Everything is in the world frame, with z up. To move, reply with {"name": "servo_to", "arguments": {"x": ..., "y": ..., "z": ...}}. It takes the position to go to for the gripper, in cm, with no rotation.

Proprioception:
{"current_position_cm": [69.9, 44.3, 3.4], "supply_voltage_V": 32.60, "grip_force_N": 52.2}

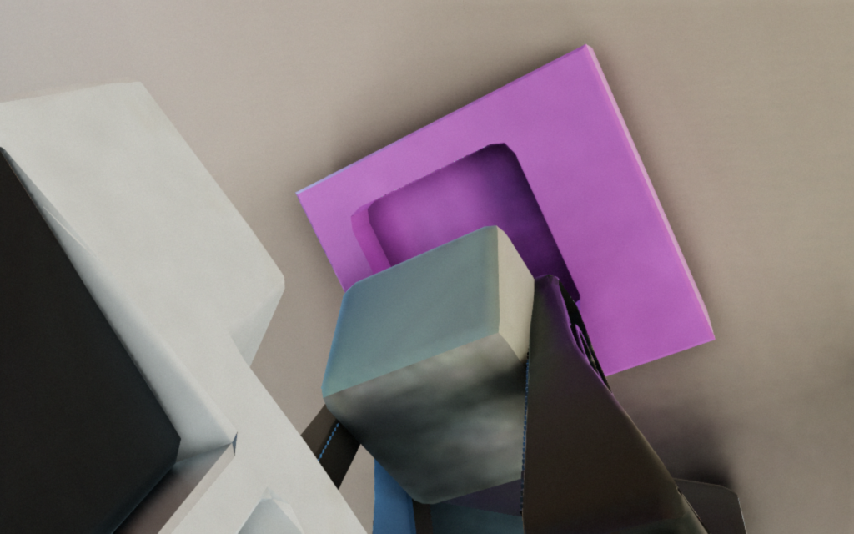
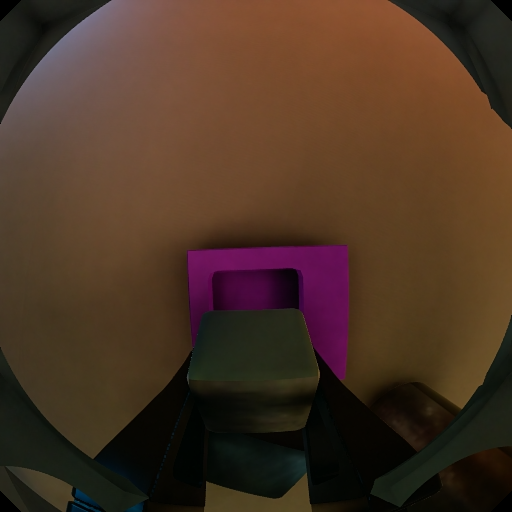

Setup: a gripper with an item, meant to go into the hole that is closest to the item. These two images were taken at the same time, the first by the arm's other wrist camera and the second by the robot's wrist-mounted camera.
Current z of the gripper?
3.4 cm
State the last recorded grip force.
52.2 N
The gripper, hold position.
{"name": "servo_to", "arguments": {"x": 69.9, "y": 44.3, "z": 3.4}}
